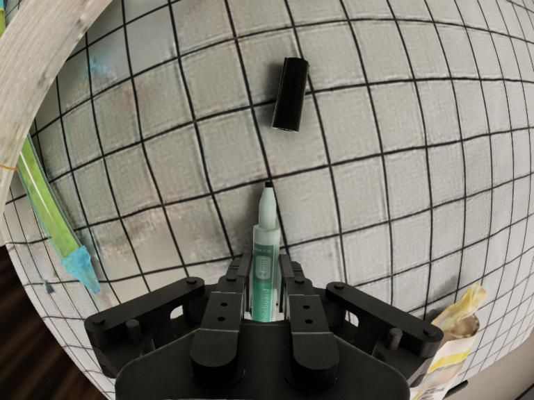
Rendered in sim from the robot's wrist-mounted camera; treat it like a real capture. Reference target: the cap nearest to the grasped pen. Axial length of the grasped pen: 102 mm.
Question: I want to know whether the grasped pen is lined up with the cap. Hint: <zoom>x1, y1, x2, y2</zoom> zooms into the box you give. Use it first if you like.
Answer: <zoom>210, 100, 340, 230</zoom>
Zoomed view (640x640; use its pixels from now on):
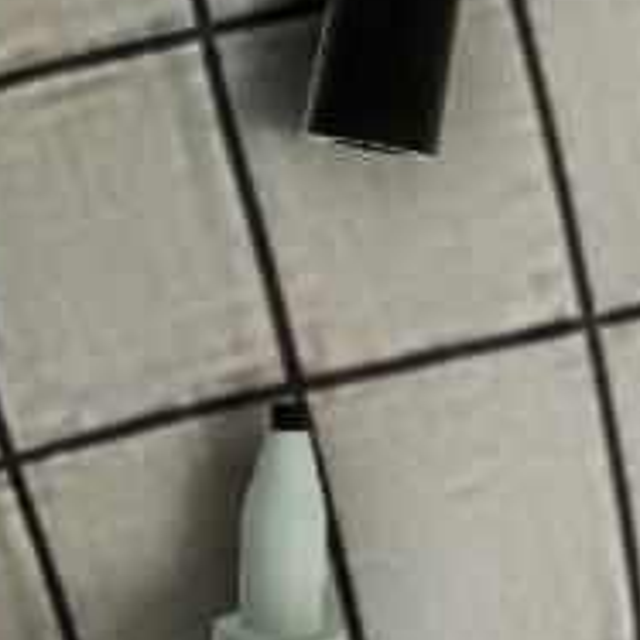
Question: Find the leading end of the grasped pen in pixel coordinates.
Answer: (288, 402)
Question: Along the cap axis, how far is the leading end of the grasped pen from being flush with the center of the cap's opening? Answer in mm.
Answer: 31.0 mm
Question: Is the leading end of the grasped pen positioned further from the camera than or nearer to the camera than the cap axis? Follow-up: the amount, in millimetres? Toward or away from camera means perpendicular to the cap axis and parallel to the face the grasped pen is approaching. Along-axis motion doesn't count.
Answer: Unclear from this view: probably between 16.0 mm nearer and 10.0 mm further. I'd look again from closer, or from another side.
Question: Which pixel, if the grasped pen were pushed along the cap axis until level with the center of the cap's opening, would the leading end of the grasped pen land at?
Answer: (334, 142)
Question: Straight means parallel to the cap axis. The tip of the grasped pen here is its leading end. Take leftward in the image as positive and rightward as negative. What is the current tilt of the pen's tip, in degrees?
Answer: 8°
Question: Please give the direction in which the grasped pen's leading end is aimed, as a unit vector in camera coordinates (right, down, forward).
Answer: [0.04, -0.99, -0.16]
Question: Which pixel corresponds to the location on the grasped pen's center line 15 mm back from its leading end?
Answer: (284, 527)
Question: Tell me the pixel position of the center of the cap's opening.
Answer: (370, 148)
